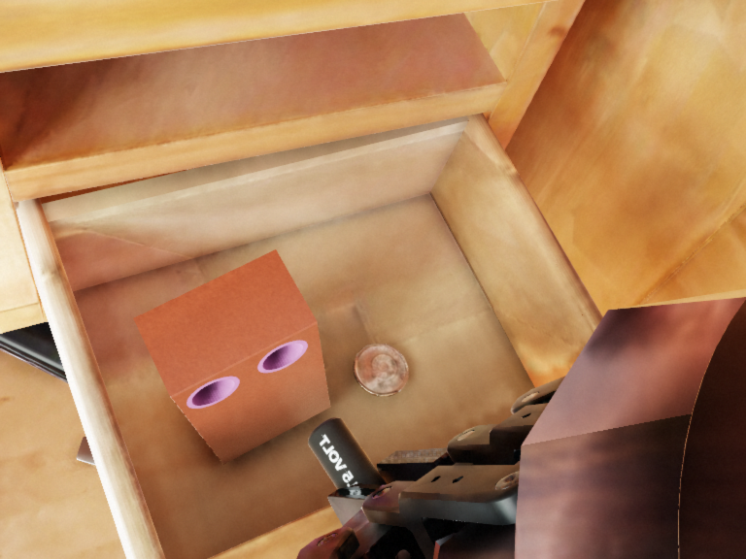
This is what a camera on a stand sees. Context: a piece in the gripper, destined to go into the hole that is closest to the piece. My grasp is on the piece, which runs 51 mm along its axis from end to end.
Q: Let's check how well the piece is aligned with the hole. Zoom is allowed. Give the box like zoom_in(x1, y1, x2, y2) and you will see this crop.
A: zoom_in(150, 260, 400, 510)
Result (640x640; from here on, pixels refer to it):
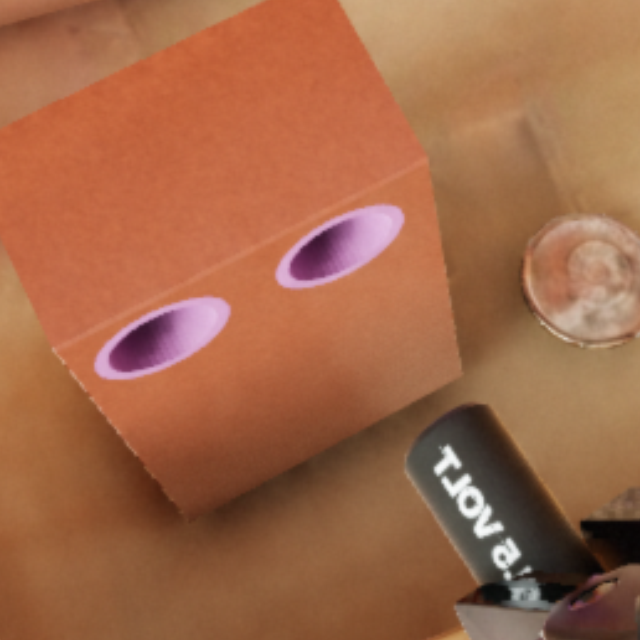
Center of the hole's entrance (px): (340, 247)
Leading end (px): (443, 431)
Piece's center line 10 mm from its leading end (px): (492, 500)
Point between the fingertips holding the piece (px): (582, 624)
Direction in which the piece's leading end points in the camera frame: [-0.58, -0.72, 0.37]

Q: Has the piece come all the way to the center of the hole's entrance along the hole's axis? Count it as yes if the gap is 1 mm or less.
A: No
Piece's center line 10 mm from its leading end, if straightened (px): (484, 506)
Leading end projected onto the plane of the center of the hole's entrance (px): (343, 246)

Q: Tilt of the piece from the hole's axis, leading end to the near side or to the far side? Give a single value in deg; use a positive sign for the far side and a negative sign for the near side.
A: 2

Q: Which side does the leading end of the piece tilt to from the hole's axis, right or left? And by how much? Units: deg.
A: 6° left

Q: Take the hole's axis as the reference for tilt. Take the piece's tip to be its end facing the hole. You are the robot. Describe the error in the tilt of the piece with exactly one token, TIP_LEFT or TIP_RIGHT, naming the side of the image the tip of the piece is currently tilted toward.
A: TIP_LEFT
